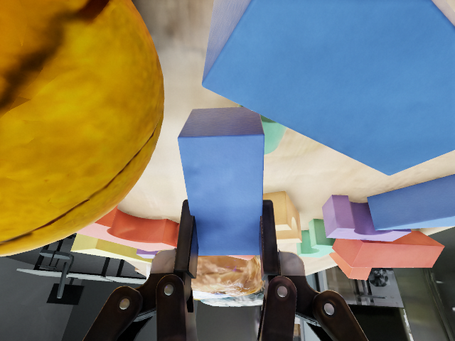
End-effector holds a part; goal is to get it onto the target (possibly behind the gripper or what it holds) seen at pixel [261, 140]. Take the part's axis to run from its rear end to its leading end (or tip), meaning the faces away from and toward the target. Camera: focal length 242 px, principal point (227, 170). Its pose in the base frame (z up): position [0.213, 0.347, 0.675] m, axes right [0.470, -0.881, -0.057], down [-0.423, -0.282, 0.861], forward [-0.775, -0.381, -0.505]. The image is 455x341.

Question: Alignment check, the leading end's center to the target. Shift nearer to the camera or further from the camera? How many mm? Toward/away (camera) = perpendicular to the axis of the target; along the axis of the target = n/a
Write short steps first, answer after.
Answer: Leading end at (228, 165), target at (261, 140)
Gap along the axis ≈ 21.9 mm
Pushed straight on, it lands at (230, 138)
Its miss has a component of 2.0 px nearer to the camera
Scale that way ≈ 0.92 px/mm
Offset = 2.0 / 0.92 = 2.2 mm
Answer: further, 2.2 mm

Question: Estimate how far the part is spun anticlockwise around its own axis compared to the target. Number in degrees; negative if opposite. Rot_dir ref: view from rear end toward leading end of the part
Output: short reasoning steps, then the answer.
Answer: Across its leading end, its midline runs from (199, 166) to (257, 165)
Matched to the target, that would run from (199, 162) to (257, 169)
So it's rolled about 10° anticlockwise
Answer: +10

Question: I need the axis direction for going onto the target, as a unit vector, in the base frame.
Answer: [0.00, 0.00, -1.00]

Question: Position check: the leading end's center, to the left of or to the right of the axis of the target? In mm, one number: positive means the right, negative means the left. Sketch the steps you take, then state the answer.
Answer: Leading end at (228, 165), target at (261, 140)
Gap along the axis ≈ 21.9 mm
Pushed straight on, it lands at (230, 138)
Its miss has a component of 31.3 px to the left
Scale that way ≈ 1.49 px/mm
Offset = 31.3 / 1.49 = 21.0 mm
Answer: -21.0

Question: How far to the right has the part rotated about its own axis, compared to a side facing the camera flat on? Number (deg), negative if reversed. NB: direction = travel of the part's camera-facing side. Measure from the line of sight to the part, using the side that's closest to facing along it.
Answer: -6

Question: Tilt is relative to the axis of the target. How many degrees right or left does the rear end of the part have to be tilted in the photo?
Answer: 2° left.

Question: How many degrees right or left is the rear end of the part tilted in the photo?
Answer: 2° right.

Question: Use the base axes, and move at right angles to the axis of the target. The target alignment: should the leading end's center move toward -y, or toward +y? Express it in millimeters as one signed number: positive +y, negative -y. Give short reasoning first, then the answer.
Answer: Move to the right ≈ 21.0 mm, along [0.52, -0.86, 0.00]
Move further from the camera ≈ 2.2 mm, along [-0.86, -0.52, 0.00]
y: 21.0 × -0.86 + 2.2 × -0.52 = -19.2 mm
Answer: -19.2

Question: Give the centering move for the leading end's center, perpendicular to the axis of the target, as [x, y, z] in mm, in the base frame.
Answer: [8.9, -19.2, 0.0]

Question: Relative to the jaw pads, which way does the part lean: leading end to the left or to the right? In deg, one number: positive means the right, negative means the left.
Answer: 0

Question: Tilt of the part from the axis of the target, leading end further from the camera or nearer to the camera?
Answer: further

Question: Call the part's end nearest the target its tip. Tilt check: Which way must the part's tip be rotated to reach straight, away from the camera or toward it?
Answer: The tip must be rotated 27° toward the camera.

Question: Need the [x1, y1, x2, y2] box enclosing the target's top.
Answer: [249, 122, 277, 155]

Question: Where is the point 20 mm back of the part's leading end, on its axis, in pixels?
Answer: (227, 184)

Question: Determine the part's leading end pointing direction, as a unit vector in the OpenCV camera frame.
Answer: [0.04, -0.53, 0.85]

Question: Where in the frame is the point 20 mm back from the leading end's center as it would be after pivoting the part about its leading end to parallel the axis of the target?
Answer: (226, 194)

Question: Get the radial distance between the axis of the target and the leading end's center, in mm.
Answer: 21.1 mm
